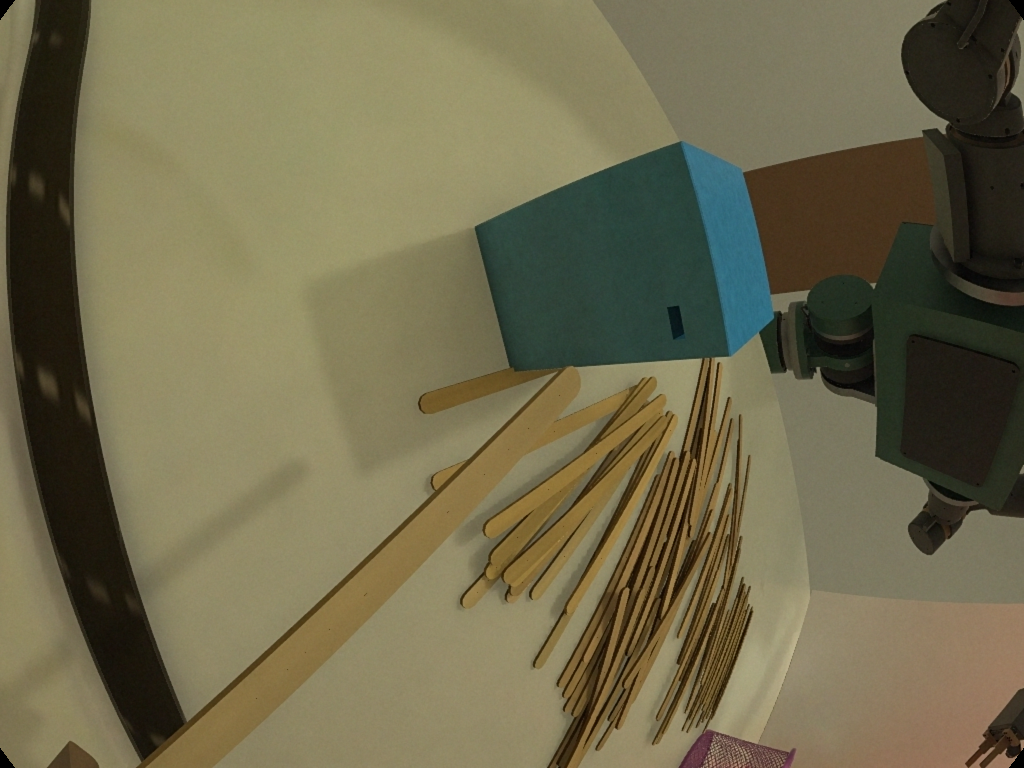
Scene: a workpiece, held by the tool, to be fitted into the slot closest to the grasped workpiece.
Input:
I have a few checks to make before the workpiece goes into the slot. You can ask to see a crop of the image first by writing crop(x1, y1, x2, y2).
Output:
crop(450, 260, 750, 560)
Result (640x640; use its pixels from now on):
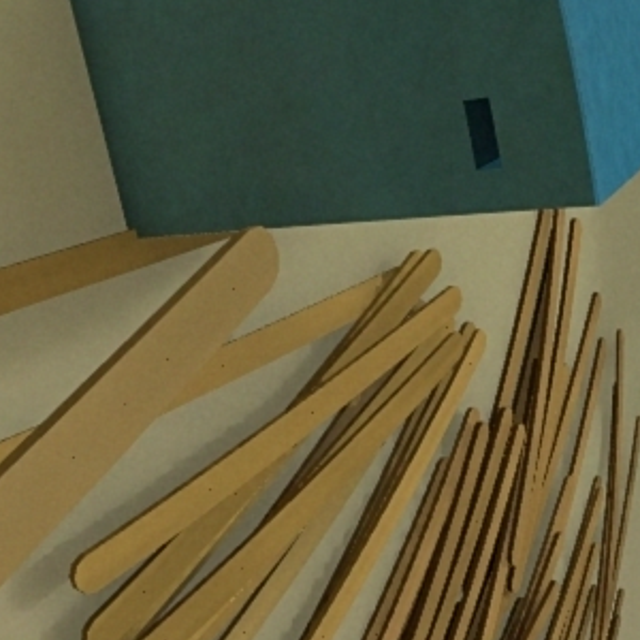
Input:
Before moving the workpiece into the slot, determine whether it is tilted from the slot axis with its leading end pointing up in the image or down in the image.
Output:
Up
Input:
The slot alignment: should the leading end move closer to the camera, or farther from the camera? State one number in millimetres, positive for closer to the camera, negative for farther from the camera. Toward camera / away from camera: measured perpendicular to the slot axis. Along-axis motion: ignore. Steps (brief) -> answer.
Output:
Leading end at [269, 244], slot at [482, 134]
Gap along the axis ≈ 27.7 mm
Pushed straight in, it lands at [418, 172]
Its miss has a component of 74.7 px farther from the camera
Scale that way ≈ 8.06 px/mm
Offset = 74.7 / 8.06 = 9.3 mm
Final answer: +9.3
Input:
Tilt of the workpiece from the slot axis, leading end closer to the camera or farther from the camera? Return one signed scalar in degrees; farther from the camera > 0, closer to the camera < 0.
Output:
+2
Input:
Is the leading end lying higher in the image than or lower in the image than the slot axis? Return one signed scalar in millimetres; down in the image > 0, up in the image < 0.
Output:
+0.8
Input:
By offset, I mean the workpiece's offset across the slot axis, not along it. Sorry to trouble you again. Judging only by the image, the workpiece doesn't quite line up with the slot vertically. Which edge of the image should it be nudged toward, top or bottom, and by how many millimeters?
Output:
Top, 0.8 mm
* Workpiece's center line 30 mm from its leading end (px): [57, 466]
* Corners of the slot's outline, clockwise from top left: [462, 100], [488, 96], [502, 167], [476, 170]
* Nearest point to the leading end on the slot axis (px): [343, 199]
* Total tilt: 14°
